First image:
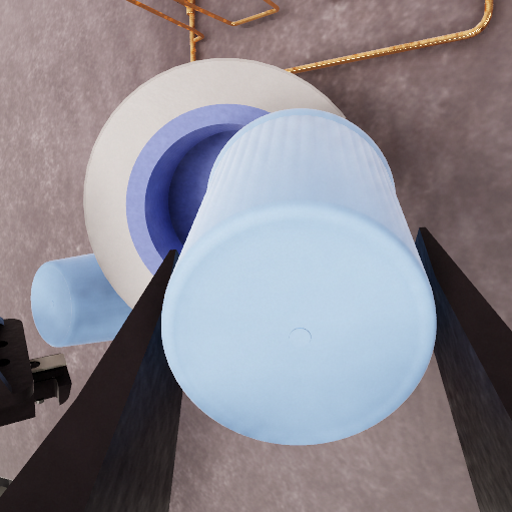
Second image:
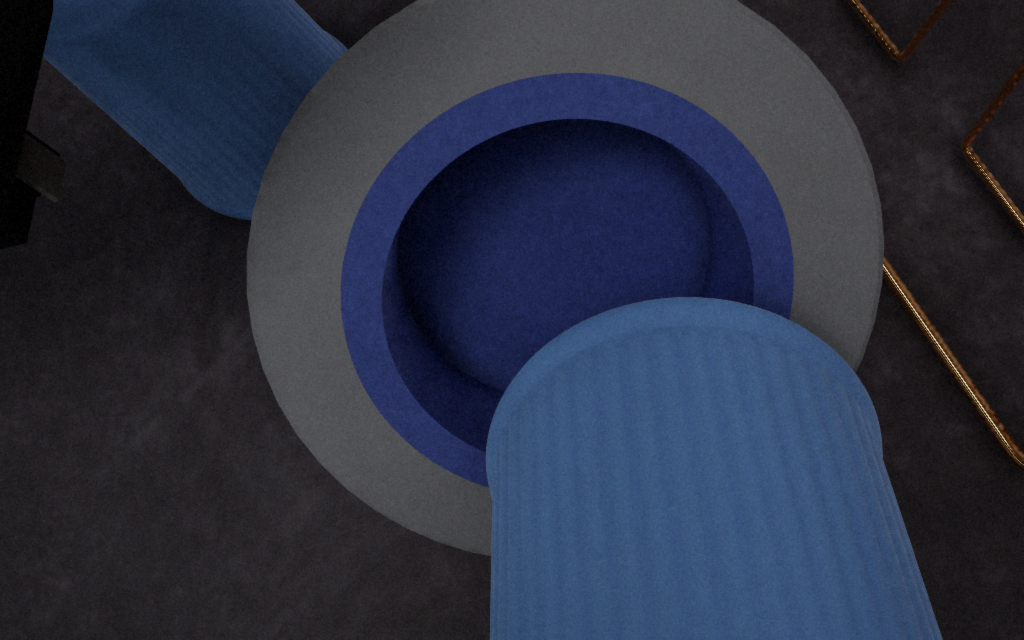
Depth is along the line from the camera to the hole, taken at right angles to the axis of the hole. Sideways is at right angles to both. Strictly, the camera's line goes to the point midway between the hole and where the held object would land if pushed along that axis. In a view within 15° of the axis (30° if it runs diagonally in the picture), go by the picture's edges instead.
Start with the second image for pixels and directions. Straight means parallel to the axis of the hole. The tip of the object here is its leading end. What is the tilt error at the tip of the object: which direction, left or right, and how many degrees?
Right, 9.0°
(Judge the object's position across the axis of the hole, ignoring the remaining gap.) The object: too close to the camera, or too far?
Too far
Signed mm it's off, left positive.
-10 mm
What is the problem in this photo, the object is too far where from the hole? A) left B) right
B
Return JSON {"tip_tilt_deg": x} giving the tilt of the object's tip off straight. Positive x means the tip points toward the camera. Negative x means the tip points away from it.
{"tip_tilt_deg": 1.6}
